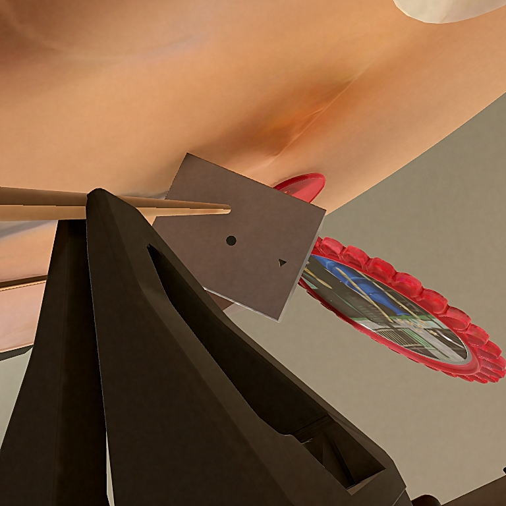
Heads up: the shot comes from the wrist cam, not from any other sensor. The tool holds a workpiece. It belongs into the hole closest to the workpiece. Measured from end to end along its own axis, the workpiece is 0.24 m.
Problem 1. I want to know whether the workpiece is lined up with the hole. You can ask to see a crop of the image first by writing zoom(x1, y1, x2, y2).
zoom(190, 150, 300, 260)
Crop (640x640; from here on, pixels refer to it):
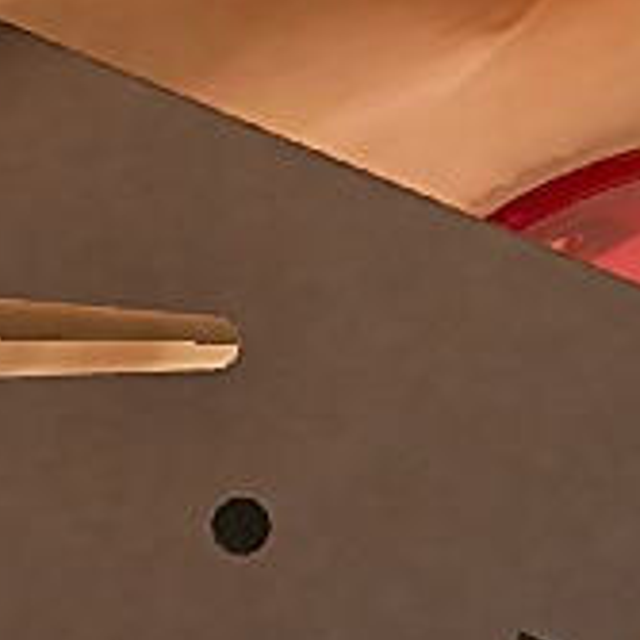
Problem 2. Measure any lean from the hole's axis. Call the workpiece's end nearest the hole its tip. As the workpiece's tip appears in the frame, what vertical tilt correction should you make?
Tip tilted down
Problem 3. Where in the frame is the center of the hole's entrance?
(241, 526)
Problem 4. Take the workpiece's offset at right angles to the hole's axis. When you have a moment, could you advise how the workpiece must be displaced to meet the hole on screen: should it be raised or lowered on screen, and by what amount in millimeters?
Lowered, 8 mm
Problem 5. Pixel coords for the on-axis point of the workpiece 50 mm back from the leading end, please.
(17, 337)
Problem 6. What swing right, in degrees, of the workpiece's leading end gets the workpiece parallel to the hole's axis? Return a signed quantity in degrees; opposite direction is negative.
-6
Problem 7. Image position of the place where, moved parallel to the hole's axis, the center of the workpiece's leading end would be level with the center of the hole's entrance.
(263, 432)
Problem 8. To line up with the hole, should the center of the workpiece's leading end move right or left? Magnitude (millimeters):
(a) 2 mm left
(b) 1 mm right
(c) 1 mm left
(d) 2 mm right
a
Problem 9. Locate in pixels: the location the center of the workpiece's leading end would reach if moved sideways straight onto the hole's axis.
(189, 448)
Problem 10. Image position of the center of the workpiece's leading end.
(214, 342)
